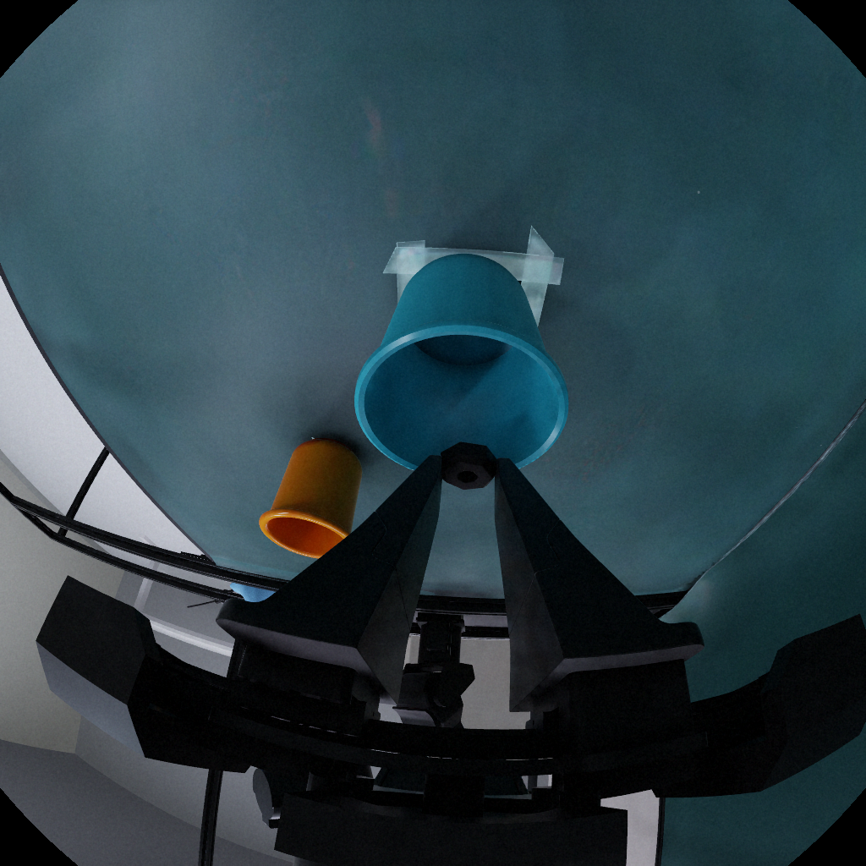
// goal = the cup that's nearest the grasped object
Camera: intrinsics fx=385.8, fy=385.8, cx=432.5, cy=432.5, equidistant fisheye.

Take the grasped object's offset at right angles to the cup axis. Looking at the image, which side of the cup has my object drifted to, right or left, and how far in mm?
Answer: Right, 3 mm
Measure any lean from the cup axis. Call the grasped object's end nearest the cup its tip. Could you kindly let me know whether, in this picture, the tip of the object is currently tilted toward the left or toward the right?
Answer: The tip is tilted toward the right.
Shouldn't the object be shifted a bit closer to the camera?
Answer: Yes
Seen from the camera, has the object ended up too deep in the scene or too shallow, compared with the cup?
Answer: Too deep
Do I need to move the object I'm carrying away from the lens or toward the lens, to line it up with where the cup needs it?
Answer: I need to move it toward the lens.
